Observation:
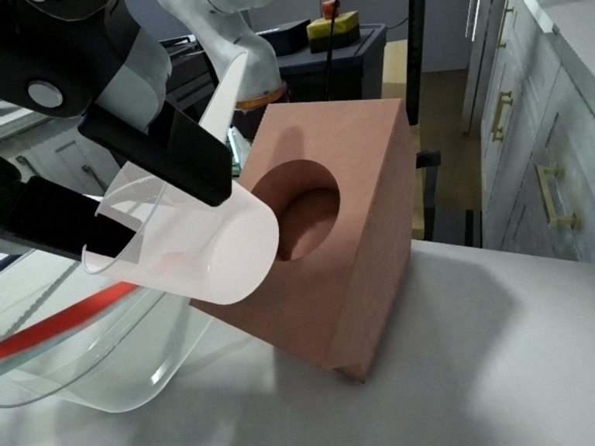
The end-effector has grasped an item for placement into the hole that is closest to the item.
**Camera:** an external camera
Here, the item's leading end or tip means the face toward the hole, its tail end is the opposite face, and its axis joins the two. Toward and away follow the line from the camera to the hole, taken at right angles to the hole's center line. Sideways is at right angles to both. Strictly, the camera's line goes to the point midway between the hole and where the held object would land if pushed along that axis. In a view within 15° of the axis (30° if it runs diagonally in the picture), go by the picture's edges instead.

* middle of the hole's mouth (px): (287, 207)
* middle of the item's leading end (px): (241, 252)
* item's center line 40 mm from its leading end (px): (150, 209)
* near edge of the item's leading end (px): (270, 274)
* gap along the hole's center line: 6.3 mm
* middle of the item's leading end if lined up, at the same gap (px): (280, 202)

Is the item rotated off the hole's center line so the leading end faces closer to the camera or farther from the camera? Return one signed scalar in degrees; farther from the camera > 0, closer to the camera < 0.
-13

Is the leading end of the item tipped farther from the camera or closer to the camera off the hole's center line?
closer

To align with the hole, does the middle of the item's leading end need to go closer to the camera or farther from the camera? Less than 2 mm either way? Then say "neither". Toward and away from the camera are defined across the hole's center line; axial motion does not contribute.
closer

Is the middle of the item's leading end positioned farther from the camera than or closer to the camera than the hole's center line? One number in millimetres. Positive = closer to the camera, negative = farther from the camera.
-4.1

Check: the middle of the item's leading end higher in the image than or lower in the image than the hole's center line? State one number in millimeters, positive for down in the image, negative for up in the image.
26.1

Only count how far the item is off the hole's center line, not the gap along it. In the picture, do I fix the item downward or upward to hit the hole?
Fix it upward in the picture.
